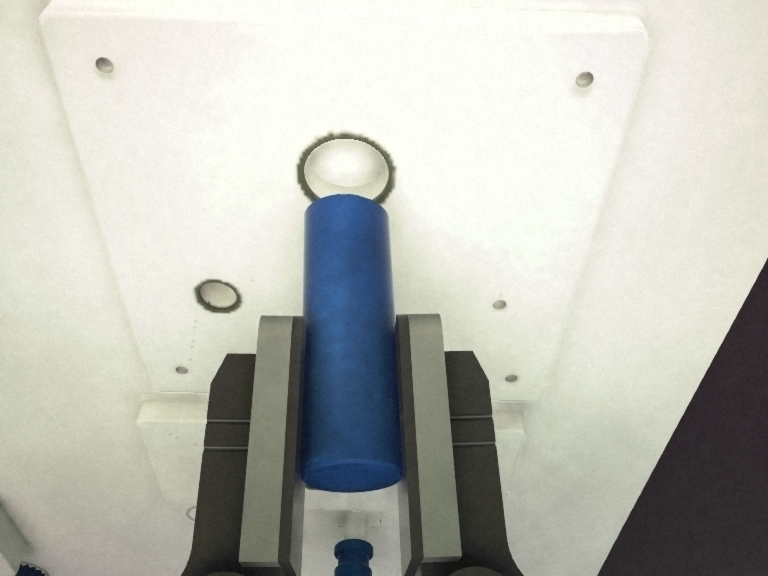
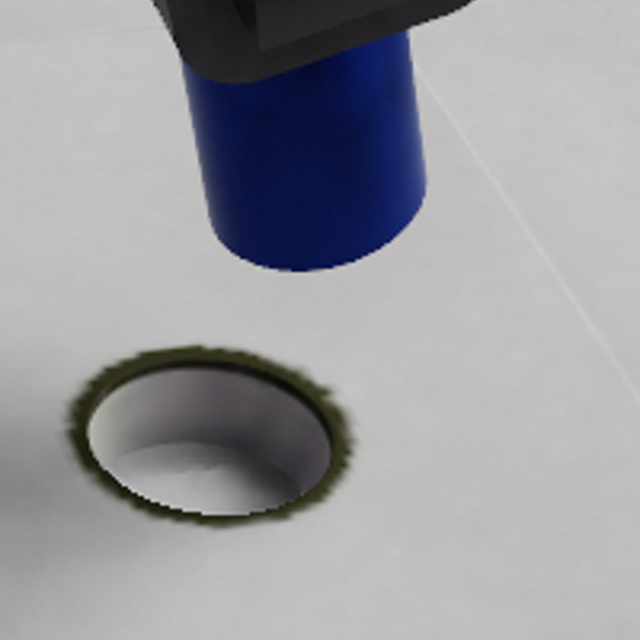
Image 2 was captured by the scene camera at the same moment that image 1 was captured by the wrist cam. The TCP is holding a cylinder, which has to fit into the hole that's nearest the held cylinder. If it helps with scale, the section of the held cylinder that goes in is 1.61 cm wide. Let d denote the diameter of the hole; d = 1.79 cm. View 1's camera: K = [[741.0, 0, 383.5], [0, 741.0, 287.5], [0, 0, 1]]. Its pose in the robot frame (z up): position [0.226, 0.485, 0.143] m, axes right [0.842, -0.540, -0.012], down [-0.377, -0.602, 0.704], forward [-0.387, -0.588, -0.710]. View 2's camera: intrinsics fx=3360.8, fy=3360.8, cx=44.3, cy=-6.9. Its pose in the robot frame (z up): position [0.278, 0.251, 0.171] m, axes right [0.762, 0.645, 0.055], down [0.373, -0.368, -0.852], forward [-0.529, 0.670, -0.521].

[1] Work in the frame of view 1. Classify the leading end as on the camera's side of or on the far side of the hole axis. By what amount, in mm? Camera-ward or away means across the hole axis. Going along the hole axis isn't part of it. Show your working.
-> View 1: leading end at x=346, y=216, hole at x=346, y=175
View 2: leading end at x=318, y=201, hole at x=210, y=433
Let g be the gap along the axis, d the offset away from view 1's camera, and s the offset to the right in view 1
s ≈ 0.8 mm
In view 1 it looks 7.5 mm out along the axis: 0.59 g + 0.81 d = 7.5
In view 2 it looks 16.9 mm out along the axis: 0.78 g - 0.19 d - 0.59 s = 16.9
Solving: g = 20.8 mm, d = -5.9 mm
Final answer: Camera's side, 5.9 mm
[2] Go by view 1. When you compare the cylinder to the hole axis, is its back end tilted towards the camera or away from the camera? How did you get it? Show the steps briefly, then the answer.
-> If it were straight, the cylinder would be seen about 39° from end-on
It's seen about 53° from end-on
Its back end leans 53 - 39 = 14° away from the camera, so its leading end points towards the camera
Final answer: Away
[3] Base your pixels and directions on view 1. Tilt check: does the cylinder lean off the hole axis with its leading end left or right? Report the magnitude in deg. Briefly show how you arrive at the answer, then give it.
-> Leading end at x=346, y=216
30 mm back along its center line: x=349, y=364
If it were straight, that would be at x=337, y=339
The difference has a component of 14.2 px right
At about 6.26 px/mm, that's 14.2 / 6.26 = 2.3 mm
Its back end leans asin(2.3 / 30) = 4° that way, so its leading end points left
Final answer: Left, 4°
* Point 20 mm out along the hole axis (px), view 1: x=341, y=238
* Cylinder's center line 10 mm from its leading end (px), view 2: x=301, y=94
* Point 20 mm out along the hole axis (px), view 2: x=233, y=210
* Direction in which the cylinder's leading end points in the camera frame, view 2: [0.17, 0.77, 0.61]
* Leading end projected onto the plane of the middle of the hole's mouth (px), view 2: x=291, y=432
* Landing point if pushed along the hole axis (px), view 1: x=351, y=152
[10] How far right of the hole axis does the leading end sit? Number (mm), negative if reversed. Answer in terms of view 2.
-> 5.9
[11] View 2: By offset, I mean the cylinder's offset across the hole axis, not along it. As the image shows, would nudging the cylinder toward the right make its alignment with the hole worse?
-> Yes
